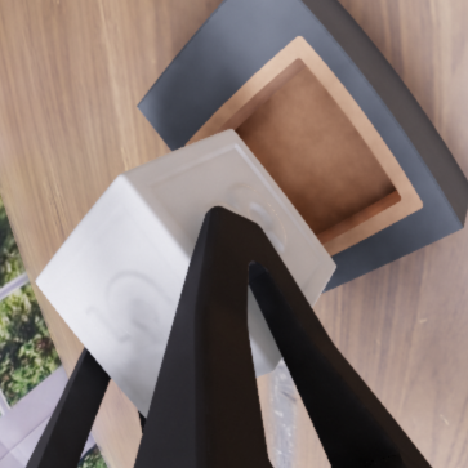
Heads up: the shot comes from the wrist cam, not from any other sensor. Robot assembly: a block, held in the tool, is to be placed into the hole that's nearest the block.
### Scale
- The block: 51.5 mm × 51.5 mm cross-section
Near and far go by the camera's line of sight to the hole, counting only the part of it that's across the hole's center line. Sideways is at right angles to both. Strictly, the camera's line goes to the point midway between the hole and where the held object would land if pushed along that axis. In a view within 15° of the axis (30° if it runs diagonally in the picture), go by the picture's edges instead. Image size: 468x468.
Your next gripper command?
Tilt the block's rear end 6 deg away from the camera, pivoting on its leading end. Shift the block 6 mm up in the image and 15 mm toward the camera. Then guide it straight in.

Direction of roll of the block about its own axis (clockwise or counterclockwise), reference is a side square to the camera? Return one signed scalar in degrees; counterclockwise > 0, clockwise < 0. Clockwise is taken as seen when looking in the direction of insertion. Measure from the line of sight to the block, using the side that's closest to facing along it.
-3

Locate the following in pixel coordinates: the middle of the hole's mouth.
[292, 169]

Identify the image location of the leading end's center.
[230, 237]

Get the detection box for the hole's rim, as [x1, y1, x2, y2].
[197, 55, 404, 265]

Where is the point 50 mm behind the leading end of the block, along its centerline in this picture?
[135, 318]

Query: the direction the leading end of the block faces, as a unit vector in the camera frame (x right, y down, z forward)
[0.49, -0.48, 0.73]

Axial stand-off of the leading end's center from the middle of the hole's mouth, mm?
31 mm

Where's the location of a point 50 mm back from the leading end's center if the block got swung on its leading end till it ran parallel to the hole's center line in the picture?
[123, 323]

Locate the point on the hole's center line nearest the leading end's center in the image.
[248, 200]

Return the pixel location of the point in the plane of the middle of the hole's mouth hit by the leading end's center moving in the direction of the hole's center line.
[274, 202]
